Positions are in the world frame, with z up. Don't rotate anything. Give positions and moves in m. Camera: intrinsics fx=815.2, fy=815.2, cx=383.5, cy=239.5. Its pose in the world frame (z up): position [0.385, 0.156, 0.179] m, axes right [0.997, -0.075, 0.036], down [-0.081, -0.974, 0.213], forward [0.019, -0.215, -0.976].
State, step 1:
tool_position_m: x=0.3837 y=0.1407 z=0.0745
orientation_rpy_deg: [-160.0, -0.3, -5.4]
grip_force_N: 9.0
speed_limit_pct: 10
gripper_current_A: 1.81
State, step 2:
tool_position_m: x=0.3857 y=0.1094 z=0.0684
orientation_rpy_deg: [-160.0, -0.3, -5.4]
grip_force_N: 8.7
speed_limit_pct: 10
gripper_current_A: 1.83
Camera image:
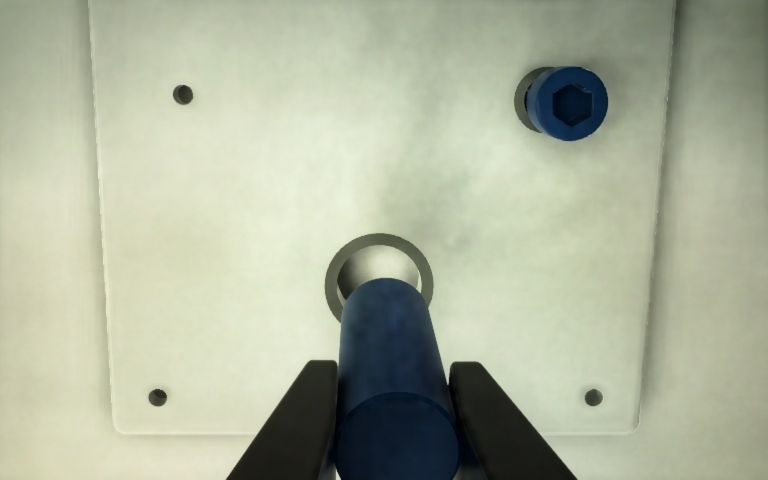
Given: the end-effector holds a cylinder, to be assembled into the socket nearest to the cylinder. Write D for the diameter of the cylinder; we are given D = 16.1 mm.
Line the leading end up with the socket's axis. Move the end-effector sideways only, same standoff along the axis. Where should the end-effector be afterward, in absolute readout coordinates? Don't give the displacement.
x=0.3852 y=0.1111 z=0.0684
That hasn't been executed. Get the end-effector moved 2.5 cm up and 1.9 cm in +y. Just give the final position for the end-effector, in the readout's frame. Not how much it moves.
x=0.3857 y=0.1284 z=0.0934
